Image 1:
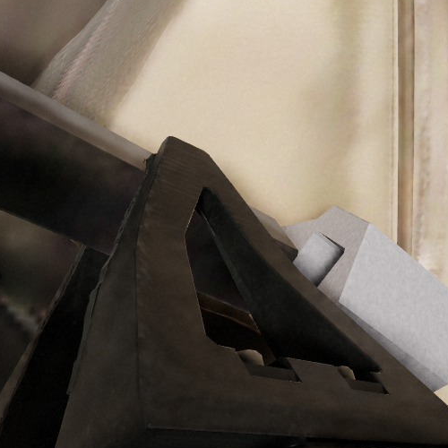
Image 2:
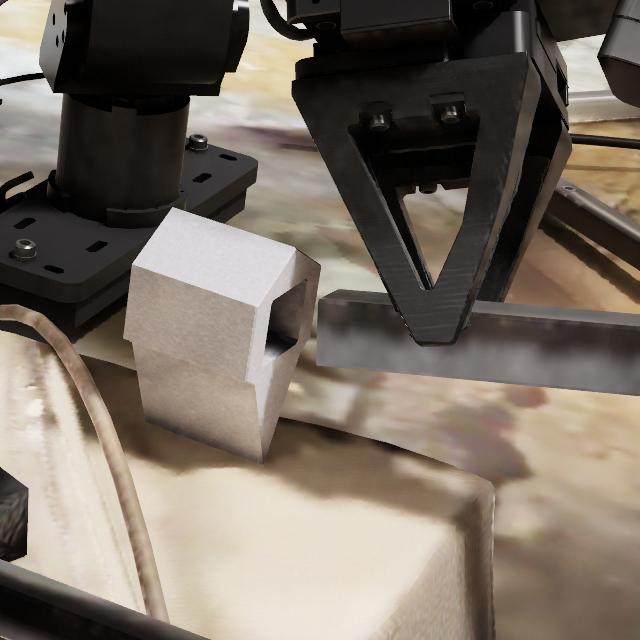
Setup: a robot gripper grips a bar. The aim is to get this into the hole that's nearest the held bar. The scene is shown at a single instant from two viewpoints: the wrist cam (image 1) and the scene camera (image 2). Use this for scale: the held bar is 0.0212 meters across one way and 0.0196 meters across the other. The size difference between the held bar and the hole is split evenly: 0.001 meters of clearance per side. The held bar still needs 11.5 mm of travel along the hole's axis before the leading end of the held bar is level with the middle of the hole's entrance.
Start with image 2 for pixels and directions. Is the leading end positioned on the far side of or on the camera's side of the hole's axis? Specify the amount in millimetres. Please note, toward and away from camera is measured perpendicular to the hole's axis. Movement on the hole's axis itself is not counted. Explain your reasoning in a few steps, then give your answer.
Image 2: leading end at [328, 326], hole at [285, 322]
Image 1: leading end at [263, 265], hole at [304, 272]
Let g be the gap along the axis, d the offset away from image 2's camera, and s the offset downward in image 2
s ≈ -3.0 mm
In image 2 it looks 12.3 mm out along the axis: 0.93 g + 0.37 d = 12.3
In image 1 it looks 5.2 mm across the axis (down is positive): 0.88 d - 0.47 s = 5.2
Solving: g = 11.5 mm, d = 4.3 mm
Final answer: far side, 4.3 mm
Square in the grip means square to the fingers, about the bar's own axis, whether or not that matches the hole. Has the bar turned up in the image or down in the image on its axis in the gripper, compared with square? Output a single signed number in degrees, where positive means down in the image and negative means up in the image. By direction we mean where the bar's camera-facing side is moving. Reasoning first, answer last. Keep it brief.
Across its leading end, its midline runs from [327, 359] to [329, 293]
Square in the fingers, that would run from [323, 359] to [332, 294]
So it's rolled about 23° down in the image
Final answer: 23
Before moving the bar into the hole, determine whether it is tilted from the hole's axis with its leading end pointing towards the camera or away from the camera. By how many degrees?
towards, 3°
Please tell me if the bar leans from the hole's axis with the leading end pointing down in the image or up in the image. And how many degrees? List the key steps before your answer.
Leading end at [328, 326]
50 mm back along its center line: [494, 341]
If it were straight, that would be at [484, 380]
The difference has a component of 39.9 px up in the image
At about 3.51 px/mm, that's 39.9 / 3.51 = 11.4 mm
Its back end leans asin(11.4 / 50) = 13° that way, so its leading end points down in the image
Final answer: down, 13°
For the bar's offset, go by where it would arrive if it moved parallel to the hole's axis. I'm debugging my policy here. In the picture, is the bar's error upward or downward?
Upward
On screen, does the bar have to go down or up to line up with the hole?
Down
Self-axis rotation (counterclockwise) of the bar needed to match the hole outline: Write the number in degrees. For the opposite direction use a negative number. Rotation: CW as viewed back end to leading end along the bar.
10
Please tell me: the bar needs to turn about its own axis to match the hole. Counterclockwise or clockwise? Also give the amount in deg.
counterclockwise, 10°
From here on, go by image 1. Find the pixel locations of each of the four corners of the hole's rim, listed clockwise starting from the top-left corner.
[316, 229], [346, 249], [291, 320], [267, 292]
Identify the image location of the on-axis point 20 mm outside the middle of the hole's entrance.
[250, 231]
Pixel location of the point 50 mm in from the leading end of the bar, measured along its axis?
[94, 184]
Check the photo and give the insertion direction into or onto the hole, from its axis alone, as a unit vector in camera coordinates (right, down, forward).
[0.75, 0.55, 0.36]
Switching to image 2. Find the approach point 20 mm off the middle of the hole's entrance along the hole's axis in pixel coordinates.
[345, 343]
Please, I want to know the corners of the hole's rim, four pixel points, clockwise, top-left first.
[271, 301], [307, 277], [297, 343], [261, 368]
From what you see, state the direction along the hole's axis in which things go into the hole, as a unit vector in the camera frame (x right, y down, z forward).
[-0.89, -0.30, 0.35]
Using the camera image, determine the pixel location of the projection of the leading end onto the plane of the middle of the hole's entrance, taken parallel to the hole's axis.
[293, 314]
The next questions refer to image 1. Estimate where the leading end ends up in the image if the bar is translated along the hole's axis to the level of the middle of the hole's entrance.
[294, 288]
